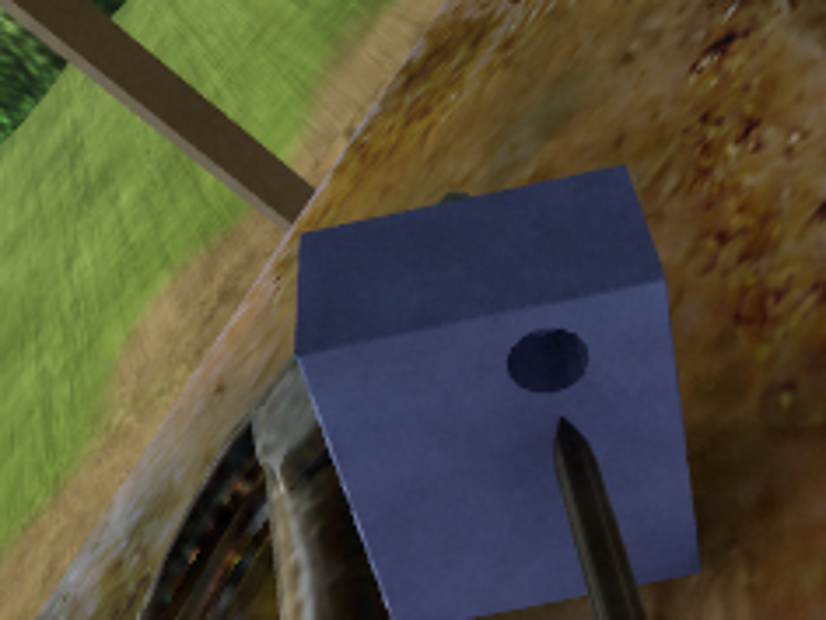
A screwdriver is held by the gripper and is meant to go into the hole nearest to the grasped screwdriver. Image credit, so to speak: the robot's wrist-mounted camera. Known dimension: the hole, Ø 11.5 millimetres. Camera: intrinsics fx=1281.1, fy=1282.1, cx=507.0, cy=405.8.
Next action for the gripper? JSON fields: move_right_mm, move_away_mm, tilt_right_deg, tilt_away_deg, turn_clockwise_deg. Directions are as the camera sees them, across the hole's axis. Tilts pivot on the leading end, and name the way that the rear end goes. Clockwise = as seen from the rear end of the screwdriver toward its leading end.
{"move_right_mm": -0.2, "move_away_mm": -3.0, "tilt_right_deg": -2, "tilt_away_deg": 6, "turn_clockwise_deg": 0}
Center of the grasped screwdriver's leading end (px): (562, 419)
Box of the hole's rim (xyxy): [506, 328, 589, 393]
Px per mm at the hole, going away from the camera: 5.7
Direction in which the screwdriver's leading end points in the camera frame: [-0.12, -0.54, 0.83]
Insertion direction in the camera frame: [-0.10, -0.63, 0.77]
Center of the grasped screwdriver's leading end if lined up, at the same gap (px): (556, 403)
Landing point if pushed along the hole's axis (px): (553, 377)
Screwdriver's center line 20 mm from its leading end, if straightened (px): (584, 523)
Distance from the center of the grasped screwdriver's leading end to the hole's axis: 3.1 mm
